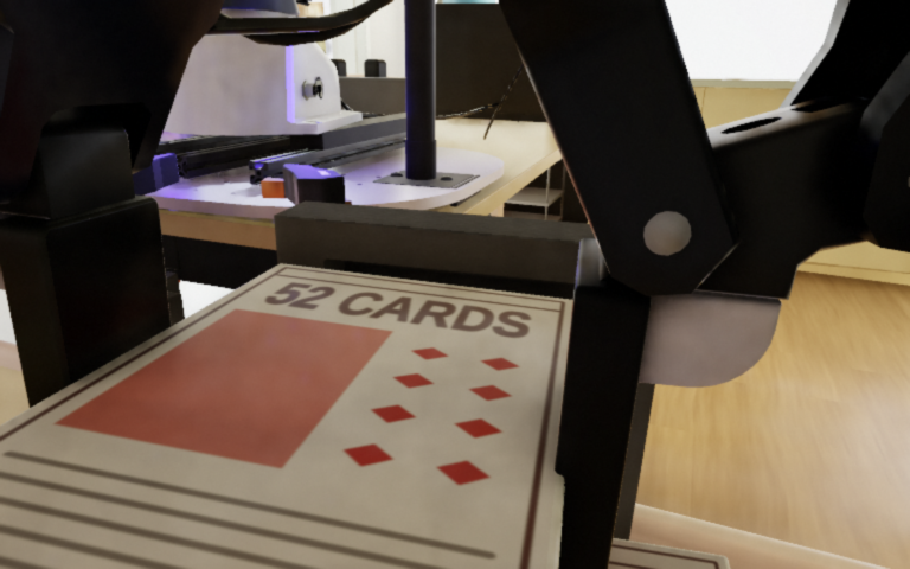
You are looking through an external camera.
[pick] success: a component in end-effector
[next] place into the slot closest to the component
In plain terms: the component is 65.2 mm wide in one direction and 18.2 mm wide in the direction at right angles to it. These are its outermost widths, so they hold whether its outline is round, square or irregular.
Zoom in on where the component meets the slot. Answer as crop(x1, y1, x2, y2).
crop(250, 89, 730, 569)
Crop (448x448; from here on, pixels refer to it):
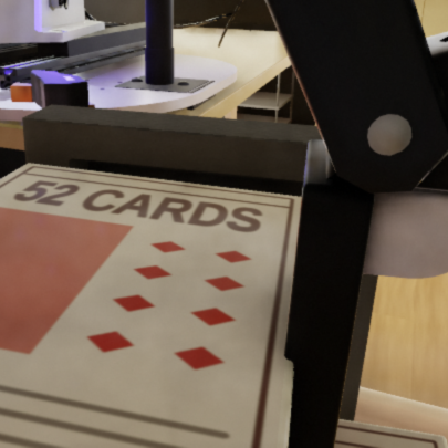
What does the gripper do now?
Move the component 1 mm right and 5 mm down in the image. Then slide it straight in.
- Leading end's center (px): (159, 215)
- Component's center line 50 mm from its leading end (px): (66, 341)
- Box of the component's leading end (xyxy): [27, 161, 307, 271]
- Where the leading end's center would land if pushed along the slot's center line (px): (180, 184)
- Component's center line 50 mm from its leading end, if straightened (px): (69, 347)
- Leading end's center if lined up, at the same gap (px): (165, 236)
